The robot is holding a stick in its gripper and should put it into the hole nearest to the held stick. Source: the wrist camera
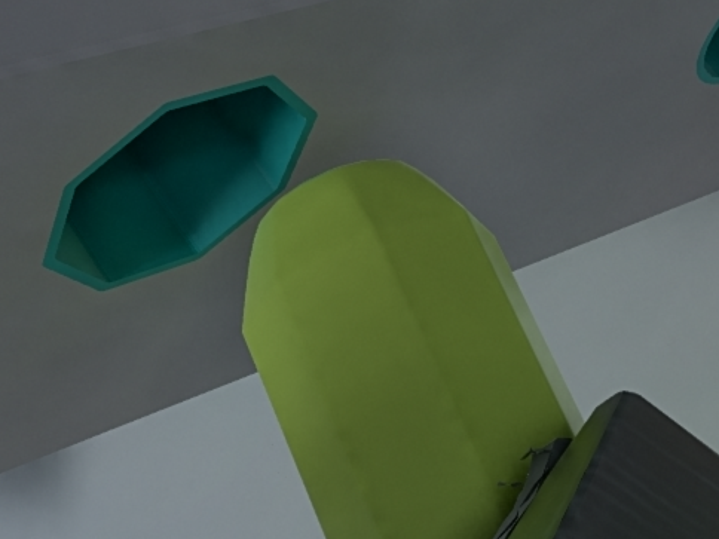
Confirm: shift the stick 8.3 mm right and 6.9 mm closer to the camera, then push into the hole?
Not yet. That move goes the wrong way. Tilt the stick's tail end 11.2 degrees right, pivoting on its leading end. Move the stick 8.3 mm left and 6.9 mm closer to the camera. Then push it straight in.

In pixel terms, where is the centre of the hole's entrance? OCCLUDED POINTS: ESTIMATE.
[183, 187]

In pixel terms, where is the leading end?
[335, 205]

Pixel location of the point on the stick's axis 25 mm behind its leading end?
[469, 507]

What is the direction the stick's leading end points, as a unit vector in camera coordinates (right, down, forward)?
[-0.39, -0.84, 0.38]

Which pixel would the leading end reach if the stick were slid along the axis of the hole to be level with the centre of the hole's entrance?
[301, 158]
